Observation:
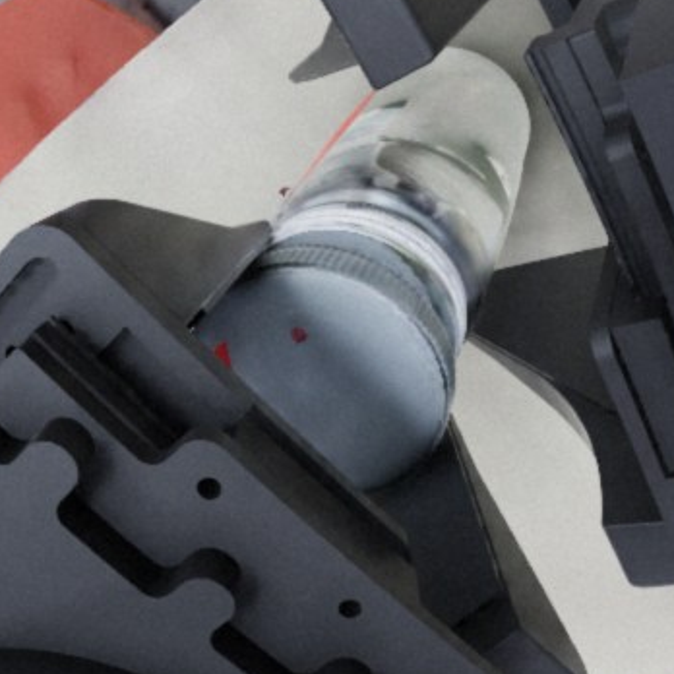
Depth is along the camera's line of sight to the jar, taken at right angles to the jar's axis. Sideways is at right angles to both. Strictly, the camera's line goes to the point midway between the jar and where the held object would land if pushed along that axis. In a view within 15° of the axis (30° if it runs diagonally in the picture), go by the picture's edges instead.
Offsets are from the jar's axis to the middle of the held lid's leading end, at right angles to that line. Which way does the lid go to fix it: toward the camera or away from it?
Toward the camera, 6.2 mm.
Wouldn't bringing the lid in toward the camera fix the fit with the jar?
Yes
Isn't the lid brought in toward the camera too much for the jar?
No
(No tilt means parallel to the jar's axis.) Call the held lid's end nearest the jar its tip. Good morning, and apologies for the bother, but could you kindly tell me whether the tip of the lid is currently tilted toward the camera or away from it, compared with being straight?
Away
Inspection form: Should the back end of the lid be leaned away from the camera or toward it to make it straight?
The back end should be leaned 10° away from the camera.
